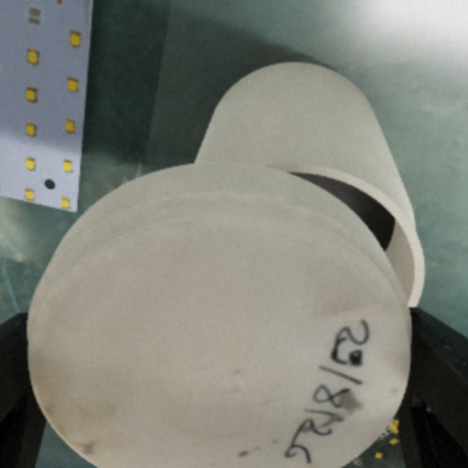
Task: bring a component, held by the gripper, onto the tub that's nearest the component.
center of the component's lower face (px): [219, 312]
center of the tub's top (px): [292, 276]
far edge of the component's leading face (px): [214, 429]
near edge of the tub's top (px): [305, 162]
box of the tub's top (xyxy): [169, 162, 424, 370]
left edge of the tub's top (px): [166, 263]
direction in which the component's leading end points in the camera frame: [0.00, -0.42, 0.91]
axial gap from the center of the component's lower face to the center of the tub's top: 15.7 mm
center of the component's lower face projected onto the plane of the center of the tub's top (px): [229, 260]
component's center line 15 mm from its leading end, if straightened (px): [208, 379]

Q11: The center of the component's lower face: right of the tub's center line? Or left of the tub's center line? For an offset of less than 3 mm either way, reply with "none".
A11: left

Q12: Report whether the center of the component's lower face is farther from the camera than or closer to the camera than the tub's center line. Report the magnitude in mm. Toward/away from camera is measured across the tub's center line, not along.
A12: closer, 2.6 mm

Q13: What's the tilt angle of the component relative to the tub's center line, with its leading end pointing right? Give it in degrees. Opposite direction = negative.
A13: -7

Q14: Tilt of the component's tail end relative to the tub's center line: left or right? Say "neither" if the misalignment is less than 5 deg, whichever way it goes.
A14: right
